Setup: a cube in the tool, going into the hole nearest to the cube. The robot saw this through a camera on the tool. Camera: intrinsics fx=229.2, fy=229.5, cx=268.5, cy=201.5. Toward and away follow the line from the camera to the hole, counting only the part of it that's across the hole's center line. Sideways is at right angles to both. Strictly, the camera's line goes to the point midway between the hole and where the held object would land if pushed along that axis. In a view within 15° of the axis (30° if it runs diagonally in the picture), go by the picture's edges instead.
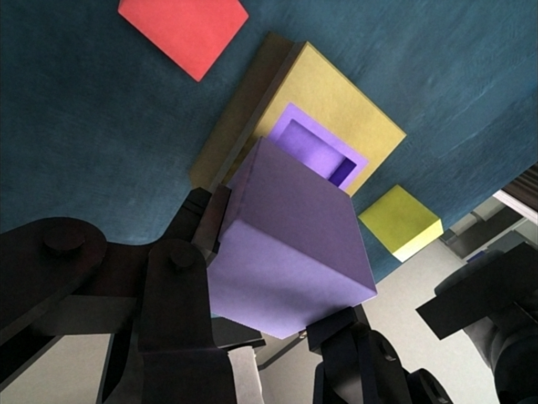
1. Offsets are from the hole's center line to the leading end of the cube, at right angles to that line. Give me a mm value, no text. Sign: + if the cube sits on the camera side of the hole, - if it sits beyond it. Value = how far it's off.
8.5

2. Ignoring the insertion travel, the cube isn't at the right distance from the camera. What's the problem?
It's too close to the camera.

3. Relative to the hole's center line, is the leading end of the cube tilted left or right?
Right

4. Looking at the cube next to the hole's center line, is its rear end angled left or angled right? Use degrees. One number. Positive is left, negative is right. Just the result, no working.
18

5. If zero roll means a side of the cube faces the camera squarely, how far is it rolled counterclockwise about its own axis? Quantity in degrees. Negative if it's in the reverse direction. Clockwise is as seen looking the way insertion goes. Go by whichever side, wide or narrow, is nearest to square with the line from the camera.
-30
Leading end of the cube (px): (276, 201)
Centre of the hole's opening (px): (299, 180)
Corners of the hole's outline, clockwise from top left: (291, 118), (357, 164), (305, 225), (240, 196)
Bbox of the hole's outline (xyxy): [240, 118, 357, 225]
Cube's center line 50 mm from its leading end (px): (265, 296)
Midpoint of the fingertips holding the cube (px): (269, 239)
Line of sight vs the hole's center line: 33 deg
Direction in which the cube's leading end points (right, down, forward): [0.10, -0.63, 0.77]
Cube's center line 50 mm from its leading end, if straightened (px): (310, 284)
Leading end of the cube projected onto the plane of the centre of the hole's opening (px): (268, 182)
